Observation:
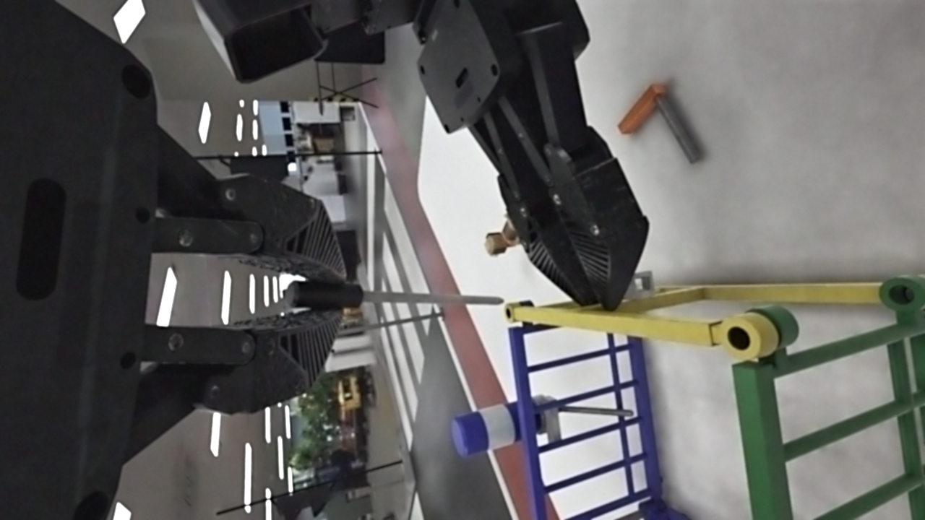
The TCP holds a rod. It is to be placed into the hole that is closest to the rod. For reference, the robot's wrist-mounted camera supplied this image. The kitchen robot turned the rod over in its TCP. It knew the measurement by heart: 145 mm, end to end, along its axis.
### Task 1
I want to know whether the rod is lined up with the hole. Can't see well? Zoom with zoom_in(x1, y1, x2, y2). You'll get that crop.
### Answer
zoom_in(430, 260, 530, 360)
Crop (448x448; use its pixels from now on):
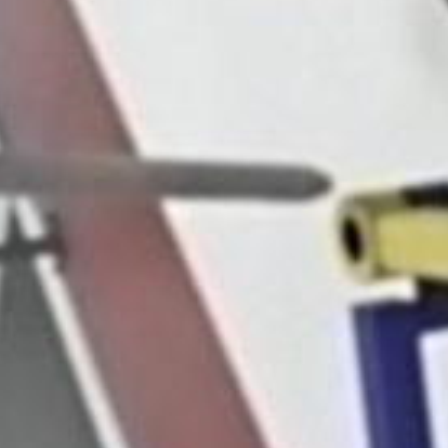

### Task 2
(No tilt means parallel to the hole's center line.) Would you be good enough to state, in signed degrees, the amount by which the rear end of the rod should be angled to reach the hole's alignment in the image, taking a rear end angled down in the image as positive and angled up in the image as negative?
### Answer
+7°

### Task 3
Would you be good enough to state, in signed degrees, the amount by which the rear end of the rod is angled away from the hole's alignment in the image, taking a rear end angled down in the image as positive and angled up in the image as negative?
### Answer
-7°

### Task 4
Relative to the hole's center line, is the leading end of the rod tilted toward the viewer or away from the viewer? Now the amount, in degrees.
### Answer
away, 25°

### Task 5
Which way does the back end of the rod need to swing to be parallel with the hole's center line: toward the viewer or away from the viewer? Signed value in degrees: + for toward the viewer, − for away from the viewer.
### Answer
-25
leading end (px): (325, 184)
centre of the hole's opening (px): (351, 240)
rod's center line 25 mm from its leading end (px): (210, 180)
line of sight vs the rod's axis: 41°
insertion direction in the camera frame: [0.93, -0.11, 0.34]
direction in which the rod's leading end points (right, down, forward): [0.73, 0.09, 0.68]
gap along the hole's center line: 3.2 mm
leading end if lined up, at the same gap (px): (333, 243)
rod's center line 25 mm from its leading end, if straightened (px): (174, 209)
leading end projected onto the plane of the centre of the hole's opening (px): (344, 181)
